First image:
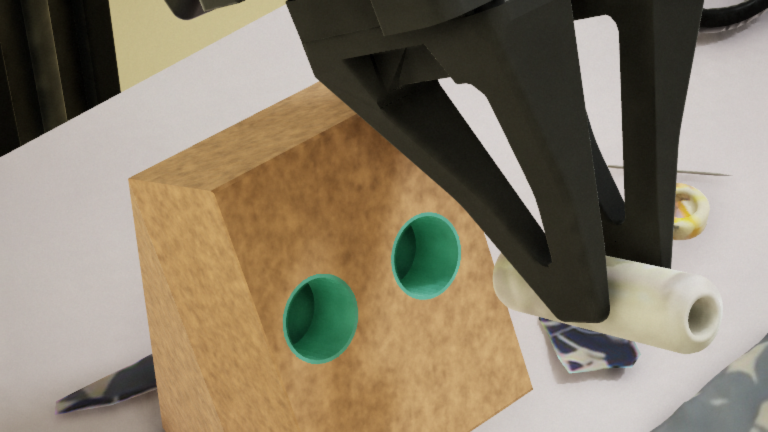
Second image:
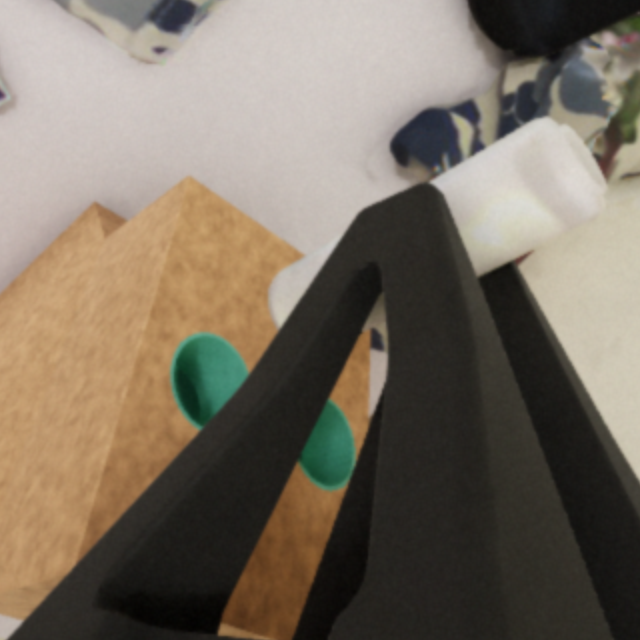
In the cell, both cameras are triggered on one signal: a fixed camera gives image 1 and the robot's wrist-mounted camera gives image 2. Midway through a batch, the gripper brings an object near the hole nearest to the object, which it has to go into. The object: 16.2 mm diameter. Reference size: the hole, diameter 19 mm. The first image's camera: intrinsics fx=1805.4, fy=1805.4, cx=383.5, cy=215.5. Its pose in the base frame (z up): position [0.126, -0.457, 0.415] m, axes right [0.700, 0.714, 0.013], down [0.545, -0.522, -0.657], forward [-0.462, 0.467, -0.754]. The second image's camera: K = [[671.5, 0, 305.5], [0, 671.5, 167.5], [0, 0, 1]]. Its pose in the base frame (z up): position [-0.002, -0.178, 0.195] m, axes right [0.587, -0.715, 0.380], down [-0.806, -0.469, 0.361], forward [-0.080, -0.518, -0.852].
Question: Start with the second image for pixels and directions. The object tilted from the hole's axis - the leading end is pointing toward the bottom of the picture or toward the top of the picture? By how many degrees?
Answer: down, 1°
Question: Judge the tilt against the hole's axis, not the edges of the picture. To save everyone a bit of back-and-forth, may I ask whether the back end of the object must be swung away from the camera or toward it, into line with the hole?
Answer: Toward
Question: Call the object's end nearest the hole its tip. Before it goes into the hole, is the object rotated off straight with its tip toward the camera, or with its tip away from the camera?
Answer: It's rotated with its tip toward the camera.
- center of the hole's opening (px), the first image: (426, 256)
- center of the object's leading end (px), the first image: (514, 273)
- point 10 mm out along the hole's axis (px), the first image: (452, 260)
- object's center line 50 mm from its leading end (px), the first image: (673, 310)
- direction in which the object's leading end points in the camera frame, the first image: [-0.59, -0.13, 0.80]
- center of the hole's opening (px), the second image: (212, 382)
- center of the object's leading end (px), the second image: (292, 315)
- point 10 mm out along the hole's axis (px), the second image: (244, 366)
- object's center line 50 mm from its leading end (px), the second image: (533, 185)
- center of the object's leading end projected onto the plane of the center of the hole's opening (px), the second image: (202, 362)
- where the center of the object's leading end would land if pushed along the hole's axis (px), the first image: (441, 260)
